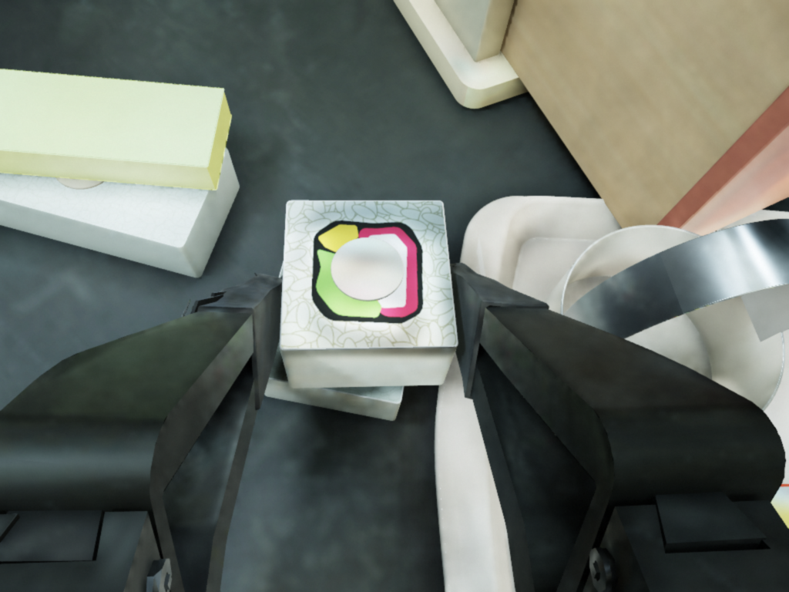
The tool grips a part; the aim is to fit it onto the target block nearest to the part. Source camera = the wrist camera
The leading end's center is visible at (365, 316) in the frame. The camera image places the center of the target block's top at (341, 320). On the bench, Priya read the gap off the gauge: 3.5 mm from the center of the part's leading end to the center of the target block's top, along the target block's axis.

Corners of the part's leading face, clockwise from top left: (294, 253), (432, 253), (443, 386), (289, 389)
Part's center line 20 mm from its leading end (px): (367, 276)
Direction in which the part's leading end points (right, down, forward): [-0.06, 0.48, 0.88]
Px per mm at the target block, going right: 3.9
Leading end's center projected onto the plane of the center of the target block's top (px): (365, 321)
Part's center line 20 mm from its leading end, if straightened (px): (367, 285)
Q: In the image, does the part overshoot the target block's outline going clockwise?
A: No.
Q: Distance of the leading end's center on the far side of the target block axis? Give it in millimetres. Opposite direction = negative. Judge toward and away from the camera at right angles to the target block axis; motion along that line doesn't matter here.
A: -0.3
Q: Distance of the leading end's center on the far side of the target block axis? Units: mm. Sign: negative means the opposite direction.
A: -0.3
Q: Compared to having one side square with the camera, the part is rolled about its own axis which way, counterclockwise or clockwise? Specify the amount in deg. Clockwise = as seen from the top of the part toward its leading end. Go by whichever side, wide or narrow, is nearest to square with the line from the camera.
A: Counterclockwise, 3°
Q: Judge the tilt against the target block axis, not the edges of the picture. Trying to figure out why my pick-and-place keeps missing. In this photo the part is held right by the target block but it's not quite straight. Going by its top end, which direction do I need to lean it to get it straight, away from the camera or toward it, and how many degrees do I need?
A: Toward the camera, 6°
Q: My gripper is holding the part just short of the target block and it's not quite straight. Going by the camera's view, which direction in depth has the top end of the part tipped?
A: Away from the camera
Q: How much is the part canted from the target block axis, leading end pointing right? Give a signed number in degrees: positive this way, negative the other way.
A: 0
